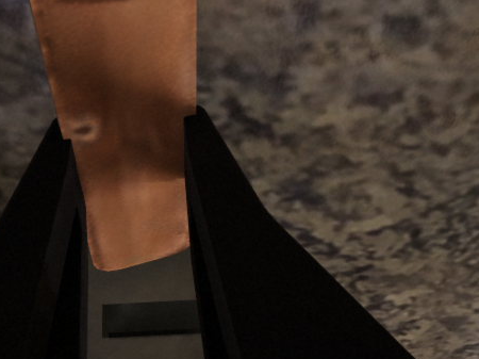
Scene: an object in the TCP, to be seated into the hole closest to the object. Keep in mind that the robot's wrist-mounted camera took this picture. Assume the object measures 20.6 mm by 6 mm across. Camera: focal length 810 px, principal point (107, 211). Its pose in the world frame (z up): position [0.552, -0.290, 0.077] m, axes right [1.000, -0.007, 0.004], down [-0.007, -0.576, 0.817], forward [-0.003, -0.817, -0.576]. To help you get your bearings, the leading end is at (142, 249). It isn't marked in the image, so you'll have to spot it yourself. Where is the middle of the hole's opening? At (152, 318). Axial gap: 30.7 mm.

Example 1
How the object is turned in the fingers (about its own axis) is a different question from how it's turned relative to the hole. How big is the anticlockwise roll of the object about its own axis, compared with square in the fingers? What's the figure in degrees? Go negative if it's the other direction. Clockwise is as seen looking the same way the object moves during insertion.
13

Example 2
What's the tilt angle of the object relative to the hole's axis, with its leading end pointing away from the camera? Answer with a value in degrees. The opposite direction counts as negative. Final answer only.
5

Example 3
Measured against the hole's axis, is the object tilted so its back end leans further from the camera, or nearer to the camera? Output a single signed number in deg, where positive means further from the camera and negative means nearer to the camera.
-5

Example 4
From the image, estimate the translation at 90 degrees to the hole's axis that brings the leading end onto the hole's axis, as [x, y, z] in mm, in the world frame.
[0.3, 0.0, -0.4]

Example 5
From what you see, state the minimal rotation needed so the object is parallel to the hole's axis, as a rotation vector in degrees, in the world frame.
[-5, 0, 1]

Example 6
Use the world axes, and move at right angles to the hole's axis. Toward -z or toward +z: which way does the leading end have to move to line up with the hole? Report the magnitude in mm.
-z, 0.4 mm

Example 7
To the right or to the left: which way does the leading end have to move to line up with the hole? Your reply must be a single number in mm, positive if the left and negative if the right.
-0.4

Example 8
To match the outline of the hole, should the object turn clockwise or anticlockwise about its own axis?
Clockwise

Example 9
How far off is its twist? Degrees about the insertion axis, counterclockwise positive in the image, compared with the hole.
+14

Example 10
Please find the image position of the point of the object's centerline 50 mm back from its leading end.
(123, 91)

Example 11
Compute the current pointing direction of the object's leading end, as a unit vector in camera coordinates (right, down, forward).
[0.09, 0.50, 0.86]

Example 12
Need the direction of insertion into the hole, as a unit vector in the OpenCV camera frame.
[0.10, 0.57, 0.81]

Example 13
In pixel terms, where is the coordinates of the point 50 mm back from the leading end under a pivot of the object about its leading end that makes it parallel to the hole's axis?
(119, 70)

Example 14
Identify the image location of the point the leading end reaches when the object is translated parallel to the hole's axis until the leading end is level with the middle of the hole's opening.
(151, 320)
